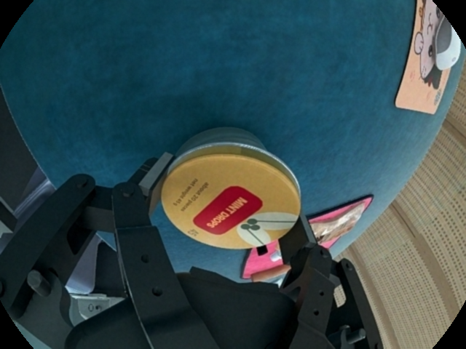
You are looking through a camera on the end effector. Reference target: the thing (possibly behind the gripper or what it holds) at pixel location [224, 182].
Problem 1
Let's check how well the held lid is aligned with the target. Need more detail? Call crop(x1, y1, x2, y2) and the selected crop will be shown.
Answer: crop(110, 40, 340, 270)
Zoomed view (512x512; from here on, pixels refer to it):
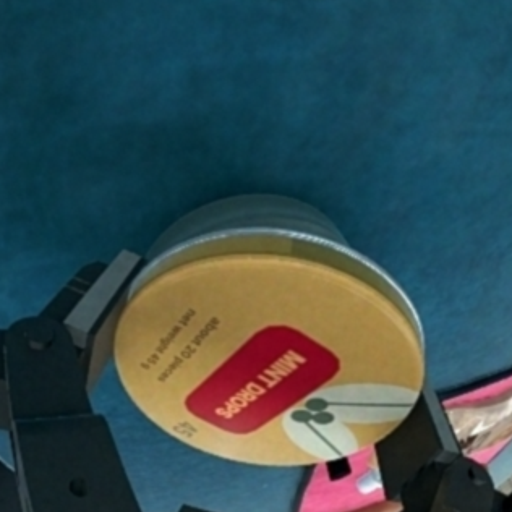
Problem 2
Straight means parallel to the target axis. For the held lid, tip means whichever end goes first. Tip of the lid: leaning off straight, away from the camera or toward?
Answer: Away
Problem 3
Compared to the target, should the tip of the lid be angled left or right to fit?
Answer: Left.
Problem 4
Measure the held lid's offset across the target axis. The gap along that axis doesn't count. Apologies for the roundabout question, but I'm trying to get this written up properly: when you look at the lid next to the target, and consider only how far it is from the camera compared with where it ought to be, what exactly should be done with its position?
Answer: Move it farther from the camera
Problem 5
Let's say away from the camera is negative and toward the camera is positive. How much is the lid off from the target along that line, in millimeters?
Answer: +11.6 mm
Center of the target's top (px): (254, 317)
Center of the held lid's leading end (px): (267, 364)
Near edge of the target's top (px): (225, 224)
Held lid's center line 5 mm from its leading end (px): (266, 379)
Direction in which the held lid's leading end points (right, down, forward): [0.08, -0.62, 0.78]
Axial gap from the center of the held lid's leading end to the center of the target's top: 26.8 mm
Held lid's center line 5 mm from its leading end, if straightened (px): (273, 380)
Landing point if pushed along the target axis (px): (245, 293)
